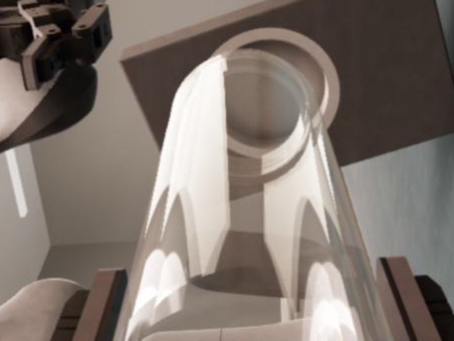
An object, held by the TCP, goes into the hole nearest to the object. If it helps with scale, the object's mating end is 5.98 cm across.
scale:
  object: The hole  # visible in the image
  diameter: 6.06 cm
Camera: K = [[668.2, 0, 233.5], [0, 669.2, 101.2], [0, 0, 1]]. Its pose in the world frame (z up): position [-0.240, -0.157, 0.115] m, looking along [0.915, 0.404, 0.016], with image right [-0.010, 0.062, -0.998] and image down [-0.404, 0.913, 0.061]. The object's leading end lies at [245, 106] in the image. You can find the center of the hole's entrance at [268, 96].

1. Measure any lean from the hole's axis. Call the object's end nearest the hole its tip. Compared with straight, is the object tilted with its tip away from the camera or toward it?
It's tilted with its tip away from the camera.
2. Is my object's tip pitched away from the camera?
Yes.
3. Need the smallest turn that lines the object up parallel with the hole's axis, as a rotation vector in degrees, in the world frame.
[0, -1, -3]
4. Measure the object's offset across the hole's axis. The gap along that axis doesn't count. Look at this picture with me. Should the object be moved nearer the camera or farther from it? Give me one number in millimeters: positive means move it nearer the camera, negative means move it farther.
-5.1 mm
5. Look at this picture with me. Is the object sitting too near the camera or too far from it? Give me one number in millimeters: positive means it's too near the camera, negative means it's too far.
+5.1 mm
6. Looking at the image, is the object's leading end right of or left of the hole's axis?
left
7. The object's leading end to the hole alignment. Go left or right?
right
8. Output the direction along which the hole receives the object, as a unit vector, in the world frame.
[1.00, 0.00, 0.00]
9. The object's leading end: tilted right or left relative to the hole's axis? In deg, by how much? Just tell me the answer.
0°
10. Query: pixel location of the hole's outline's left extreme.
[209, 102]
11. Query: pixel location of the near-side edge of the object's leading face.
[238, 48]
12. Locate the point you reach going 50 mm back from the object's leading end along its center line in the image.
[246, 150]
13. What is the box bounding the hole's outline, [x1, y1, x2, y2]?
[209, 39, 328, 148]
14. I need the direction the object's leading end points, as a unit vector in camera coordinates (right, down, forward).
[0.01, -0.35, 0.94]
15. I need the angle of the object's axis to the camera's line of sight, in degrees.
21°
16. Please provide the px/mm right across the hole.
2.0
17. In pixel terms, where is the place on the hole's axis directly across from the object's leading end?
[271, 113]
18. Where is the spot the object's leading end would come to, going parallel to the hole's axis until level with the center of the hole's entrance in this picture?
[244, 89]
